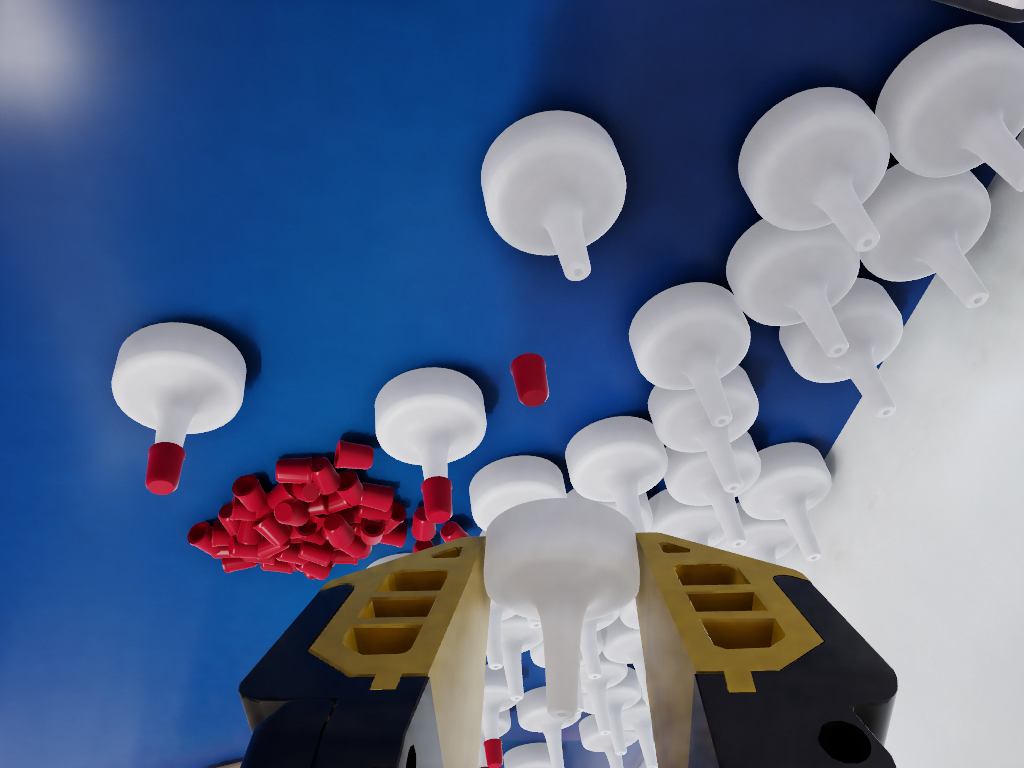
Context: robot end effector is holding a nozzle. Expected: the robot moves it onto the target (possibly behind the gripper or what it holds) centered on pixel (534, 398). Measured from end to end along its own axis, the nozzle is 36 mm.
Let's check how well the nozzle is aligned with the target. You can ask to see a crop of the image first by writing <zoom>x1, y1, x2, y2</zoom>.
<zoom>350, 300, 730, 680</zoom>
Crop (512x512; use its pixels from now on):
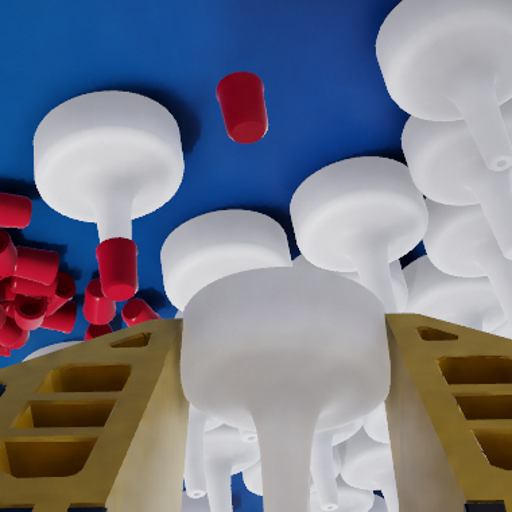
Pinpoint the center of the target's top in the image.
(248, 132)
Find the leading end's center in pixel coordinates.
(284, 323)
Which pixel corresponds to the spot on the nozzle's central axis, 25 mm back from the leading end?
(285, 479)
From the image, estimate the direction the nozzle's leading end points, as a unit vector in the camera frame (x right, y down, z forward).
[0.03, -0.75, 0.66]
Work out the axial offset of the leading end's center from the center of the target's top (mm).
32.9 mm
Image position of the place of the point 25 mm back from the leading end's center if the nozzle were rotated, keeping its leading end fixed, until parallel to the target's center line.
(315, 476)
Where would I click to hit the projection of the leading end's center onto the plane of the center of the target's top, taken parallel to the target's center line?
(252, 162)
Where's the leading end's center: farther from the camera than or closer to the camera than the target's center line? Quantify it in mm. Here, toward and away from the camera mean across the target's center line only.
farther, 8.1 mm
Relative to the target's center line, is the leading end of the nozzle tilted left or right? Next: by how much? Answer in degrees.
right, 10°
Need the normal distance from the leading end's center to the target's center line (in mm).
8.1 mm
